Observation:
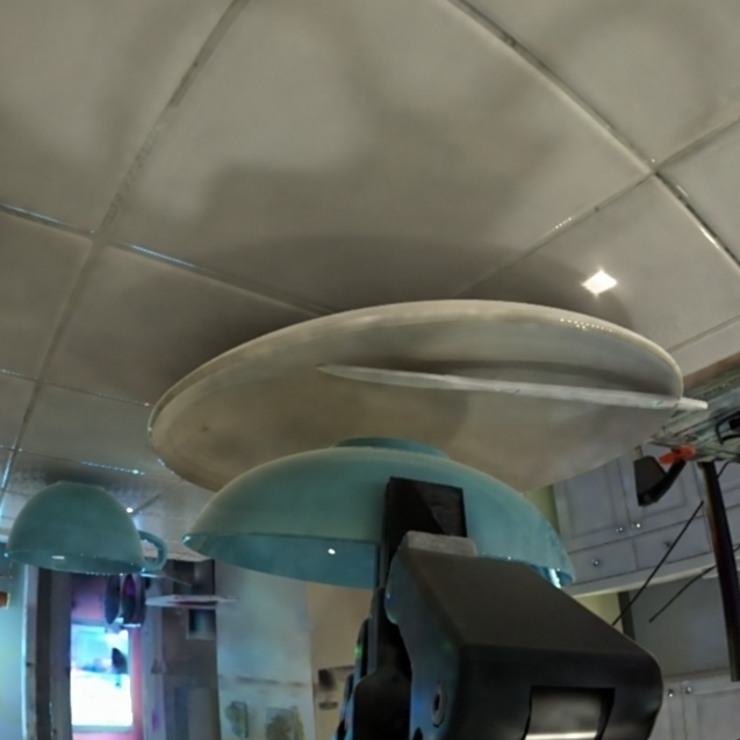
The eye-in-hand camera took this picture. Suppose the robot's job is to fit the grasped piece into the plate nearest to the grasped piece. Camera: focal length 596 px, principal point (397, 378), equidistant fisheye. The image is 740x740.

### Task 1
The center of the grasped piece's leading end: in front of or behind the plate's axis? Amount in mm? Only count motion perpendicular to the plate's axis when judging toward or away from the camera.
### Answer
In front, 10 mm
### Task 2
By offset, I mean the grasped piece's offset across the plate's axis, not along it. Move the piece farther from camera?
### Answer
Yes
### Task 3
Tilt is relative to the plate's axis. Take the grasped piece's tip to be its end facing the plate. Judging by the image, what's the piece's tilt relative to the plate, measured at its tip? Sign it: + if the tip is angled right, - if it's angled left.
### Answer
9°
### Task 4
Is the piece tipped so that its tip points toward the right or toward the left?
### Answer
Its tip points toward the right.
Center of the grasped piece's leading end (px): (389, 458)
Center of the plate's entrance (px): (419, 452)
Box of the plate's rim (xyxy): [156, 319, 674, 510]
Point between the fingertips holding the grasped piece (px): (421, 497)
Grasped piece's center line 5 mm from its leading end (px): (387, 470)
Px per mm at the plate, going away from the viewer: 0.7
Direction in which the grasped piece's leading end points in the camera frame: [0.09, -0.90, 0.42]
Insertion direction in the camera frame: [-0.08, -0.90, 0.43]
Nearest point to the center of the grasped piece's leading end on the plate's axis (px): (420, 463)
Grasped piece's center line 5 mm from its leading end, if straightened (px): (390, 470)
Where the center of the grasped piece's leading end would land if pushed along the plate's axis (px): (388, 447)
